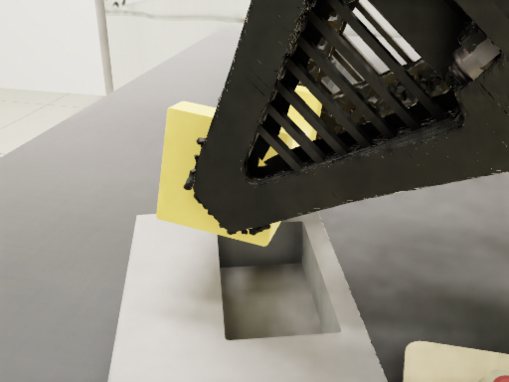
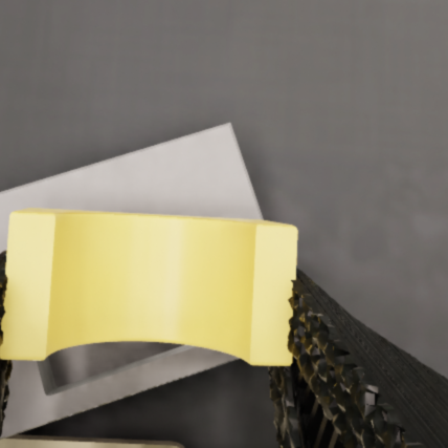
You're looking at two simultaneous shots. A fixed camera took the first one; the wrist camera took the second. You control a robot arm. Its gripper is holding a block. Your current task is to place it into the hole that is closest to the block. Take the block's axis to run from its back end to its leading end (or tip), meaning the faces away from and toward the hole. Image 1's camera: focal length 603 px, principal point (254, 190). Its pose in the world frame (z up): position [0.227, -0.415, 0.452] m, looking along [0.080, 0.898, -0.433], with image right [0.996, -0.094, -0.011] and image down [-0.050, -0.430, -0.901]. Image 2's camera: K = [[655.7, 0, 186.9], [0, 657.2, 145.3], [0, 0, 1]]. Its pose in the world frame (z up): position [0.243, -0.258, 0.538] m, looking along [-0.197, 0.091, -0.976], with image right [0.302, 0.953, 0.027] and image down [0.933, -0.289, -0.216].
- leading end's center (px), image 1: (242, 193)
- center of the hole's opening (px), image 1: (270, 271)
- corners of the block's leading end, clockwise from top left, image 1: (154, 218), (224, 155), (308, 175), (267, 247)
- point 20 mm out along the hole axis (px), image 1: (270, 210)
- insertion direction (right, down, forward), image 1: [0.01, 0.90, 0.43]
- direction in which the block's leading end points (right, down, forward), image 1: [-0.15, 0.92, 0.36]
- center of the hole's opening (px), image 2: (136, 307)
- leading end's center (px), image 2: (144, 273)
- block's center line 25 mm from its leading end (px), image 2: (152, 288)
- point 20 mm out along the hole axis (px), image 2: (132, 309)
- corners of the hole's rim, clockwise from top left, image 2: (17, 288), (221, 223), (255, 327), (45, 397)
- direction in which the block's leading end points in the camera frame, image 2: [-0.13, 0.07, 0.99]
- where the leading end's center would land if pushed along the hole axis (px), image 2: (147, 275)
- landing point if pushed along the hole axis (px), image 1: (243, 263)
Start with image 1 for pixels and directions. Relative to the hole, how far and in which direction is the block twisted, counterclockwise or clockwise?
It's twisted 20.1° clockwise.
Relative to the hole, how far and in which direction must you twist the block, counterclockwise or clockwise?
Twist it 20.1° counterclockwise.
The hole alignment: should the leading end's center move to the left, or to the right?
right
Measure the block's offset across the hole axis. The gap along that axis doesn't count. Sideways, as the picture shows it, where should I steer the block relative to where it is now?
Further right
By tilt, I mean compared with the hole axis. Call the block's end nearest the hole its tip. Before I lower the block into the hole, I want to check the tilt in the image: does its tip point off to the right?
No
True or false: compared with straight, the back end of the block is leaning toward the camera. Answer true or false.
false
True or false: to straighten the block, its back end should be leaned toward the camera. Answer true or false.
true
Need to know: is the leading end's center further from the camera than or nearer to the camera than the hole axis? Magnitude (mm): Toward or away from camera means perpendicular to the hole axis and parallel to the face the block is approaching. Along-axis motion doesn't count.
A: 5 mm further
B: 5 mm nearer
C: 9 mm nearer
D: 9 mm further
A
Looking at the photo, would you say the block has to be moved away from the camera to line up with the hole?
No
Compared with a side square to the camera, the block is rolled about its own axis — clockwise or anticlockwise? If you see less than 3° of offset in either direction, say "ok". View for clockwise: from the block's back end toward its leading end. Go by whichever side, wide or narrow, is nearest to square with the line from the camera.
clockwise
